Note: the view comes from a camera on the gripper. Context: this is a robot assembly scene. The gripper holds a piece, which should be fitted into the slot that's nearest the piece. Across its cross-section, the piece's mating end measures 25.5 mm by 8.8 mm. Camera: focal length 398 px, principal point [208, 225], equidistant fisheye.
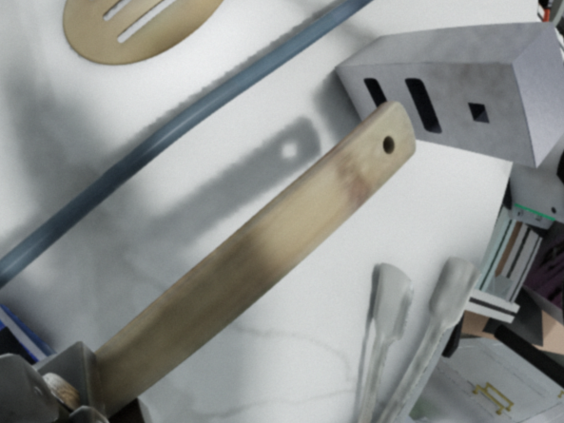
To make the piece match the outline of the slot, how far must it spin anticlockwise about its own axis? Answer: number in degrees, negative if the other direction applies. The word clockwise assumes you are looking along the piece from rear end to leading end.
-2

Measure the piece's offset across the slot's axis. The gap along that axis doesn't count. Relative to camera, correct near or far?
Far

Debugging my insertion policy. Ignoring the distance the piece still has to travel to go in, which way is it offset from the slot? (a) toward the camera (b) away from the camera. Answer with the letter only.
a

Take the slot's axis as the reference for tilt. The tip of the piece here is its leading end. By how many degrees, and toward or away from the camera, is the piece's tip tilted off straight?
12 degrees, away from the camera.

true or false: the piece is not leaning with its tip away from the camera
false
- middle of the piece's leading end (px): [404, 121]
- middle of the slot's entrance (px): [423, 106]
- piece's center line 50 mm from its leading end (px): [333, 187]
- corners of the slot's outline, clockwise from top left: [403, 78], [421, 78], [443, 134], [425, 131]
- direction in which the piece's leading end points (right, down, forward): [0.76, -0.61, 0.23]

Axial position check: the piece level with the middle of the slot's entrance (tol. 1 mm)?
no
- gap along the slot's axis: 14.8 mm
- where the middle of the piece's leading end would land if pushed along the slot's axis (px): [425, 104]
